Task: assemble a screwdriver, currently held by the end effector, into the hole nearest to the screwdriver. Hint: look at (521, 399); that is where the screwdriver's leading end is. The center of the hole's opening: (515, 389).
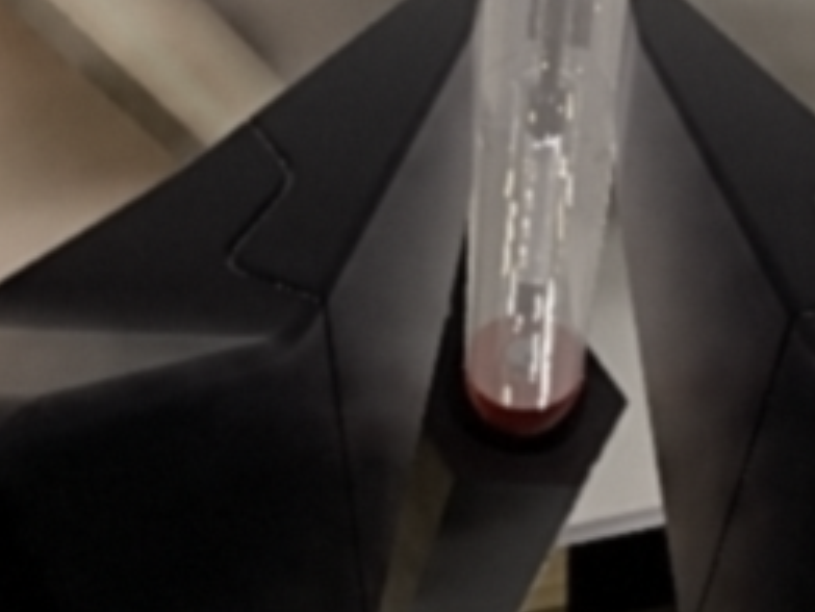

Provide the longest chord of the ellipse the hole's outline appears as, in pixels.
146
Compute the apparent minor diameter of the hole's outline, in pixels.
120
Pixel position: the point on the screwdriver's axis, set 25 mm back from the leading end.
(532, 271)
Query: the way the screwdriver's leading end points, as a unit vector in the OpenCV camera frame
[-0.10, 0.76, 0.65]
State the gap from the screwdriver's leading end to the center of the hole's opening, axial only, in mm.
2.7
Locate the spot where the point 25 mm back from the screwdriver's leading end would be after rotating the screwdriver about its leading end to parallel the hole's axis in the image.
(569, 276)
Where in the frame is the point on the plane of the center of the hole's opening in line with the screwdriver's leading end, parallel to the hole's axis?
(516, 410)
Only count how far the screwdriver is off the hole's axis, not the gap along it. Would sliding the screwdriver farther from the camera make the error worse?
No
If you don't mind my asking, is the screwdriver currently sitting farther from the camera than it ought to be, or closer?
closer
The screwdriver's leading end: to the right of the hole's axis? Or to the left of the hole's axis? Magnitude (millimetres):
1.2 mm right
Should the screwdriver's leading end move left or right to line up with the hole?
left
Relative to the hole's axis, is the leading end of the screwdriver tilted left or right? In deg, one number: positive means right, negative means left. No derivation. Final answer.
10
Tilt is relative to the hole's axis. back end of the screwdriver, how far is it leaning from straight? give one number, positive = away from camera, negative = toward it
-3°
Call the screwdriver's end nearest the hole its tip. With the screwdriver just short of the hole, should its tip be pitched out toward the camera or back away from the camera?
Out toward the camera
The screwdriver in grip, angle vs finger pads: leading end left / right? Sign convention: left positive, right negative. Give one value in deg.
1
